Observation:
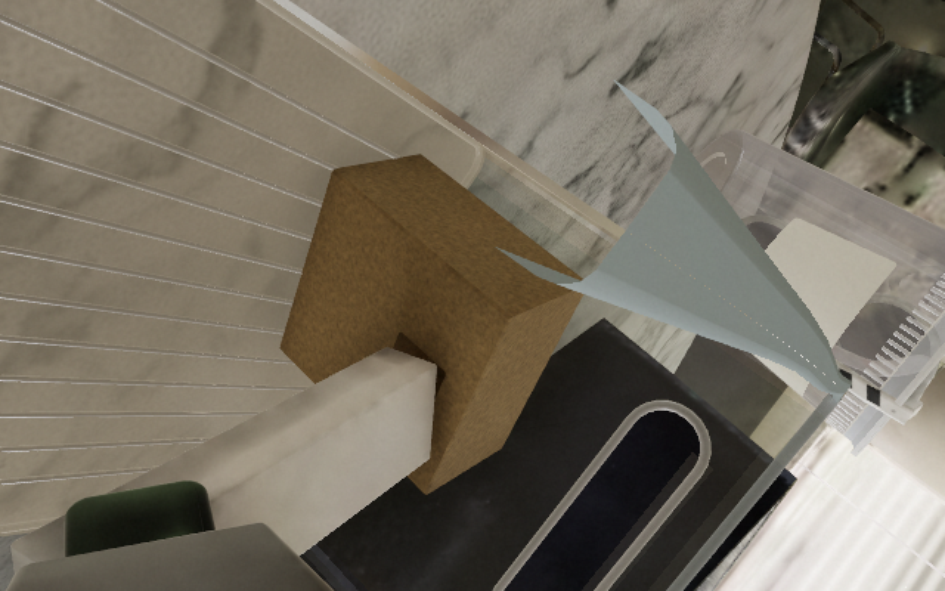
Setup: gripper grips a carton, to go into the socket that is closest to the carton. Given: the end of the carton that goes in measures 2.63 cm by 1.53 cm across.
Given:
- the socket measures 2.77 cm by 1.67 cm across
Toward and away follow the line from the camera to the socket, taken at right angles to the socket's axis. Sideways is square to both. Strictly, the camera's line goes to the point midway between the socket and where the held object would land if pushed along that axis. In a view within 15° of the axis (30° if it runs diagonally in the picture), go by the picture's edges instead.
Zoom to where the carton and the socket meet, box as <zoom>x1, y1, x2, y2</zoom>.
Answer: <zoom>50, 141, 500, 591</zoom>
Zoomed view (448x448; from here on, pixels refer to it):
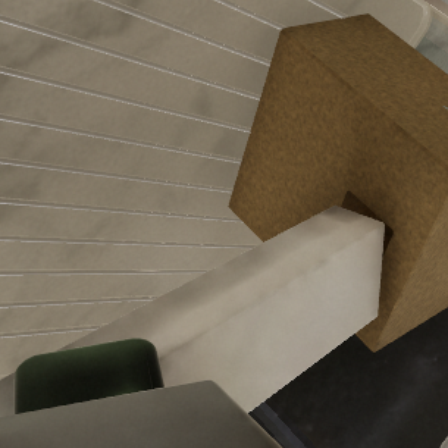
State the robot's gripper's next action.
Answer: Swing the carton's rear end 4° up in the image and 6° away from the camera, pivoting on its leading end. Turn it 20° clockwise, as seen from its rear end. Move the carton 2.7 mm up in the image and 2.7 mm away from the camera. Then slide it straight in.
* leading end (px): x=357, y=260
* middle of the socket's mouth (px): x=353, y=250
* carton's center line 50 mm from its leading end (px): x=210, y=353
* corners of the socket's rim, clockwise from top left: x=347, y=189, x=394, y=231, x=359, y=309, x=317, y=267
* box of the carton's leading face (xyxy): [329, 203, 386, 316]
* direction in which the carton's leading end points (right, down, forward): [0.52, -0.27, 0.81]
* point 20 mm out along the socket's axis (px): x=295, y=277
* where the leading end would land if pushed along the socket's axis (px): x=364, y=256
